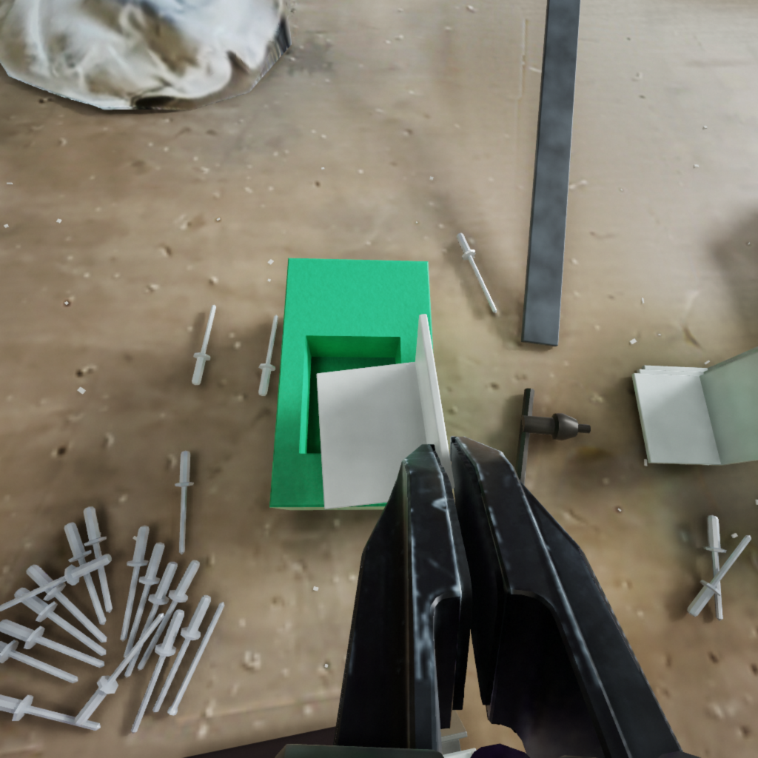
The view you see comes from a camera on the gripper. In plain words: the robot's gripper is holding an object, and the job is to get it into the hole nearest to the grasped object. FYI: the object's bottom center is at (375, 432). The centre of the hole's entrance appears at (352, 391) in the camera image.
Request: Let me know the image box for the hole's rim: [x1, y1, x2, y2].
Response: [298, 335, 403, 453]

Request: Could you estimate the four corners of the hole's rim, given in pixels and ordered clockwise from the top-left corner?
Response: (305, 335), (400, 336), (403, 453), (298, 453)

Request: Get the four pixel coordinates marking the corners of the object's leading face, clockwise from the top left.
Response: (317, 375), (420, 363), (440, 496), (325, 509)

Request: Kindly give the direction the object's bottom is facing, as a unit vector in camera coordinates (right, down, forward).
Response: [0.05, 0.32, 0.94]

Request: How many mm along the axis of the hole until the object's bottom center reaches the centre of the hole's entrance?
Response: 12 mm

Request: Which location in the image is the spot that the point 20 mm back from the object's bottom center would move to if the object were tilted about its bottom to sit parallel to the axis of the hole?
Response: (378, 417)

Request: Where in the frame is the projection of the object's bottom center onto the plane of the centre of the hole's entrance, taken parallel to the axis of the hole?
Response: (374, 439)

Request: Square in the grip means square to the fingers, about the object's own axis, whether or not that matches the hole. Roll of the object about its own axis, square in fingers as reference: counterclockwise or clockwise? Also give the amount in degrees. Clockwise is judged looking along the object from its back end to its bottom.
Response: Counterclockwise, 7°

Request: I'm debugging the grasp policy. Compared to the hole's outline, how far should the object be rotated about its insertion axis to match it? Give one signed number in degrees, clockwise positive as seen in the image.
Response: 6°

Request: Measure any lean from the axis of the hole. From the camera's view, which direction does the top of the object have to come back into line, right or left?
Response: Right

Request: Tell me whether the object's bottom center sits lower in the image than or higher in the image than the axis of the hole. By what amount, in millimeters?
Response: Lower, 17 mm

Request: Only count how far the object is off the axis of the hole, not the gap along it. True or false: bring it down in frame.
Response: False
